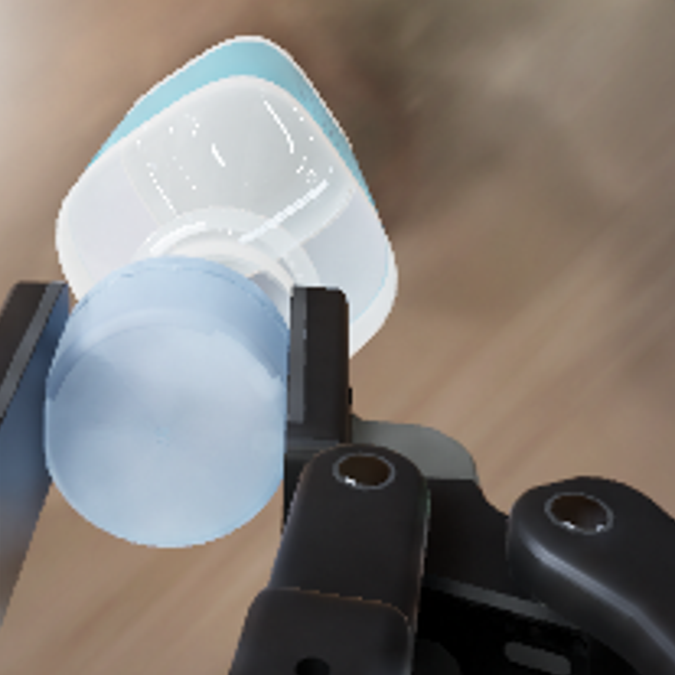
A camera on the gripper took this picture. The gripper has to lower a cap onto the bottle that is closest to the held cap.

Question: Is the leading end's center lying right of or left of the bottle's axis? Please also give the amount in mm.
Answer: Left, 5 mm
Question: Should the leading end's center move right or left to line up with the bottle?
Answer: Right
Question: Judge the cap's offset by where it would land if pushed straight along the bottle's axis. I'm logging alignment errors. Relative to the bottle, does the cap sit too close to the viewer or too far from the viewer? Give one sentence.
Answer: It sits too close to the viewer.
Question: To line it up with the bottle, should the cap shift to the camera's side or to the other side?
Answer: the other side
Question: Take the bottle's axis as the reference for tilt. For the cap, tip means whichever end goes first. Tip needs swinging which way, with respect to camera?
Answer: Away from the camera.
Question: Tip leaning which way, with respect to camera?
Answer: Toward the camera.
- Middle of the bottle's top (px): [216, 347]
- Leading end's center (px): [177, 366]
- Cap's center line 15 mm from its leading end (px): [165, 430]
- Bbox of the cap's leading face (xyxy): [59, 253, 297, 477]
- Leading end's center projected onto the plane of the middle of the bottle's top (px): [185, 325]
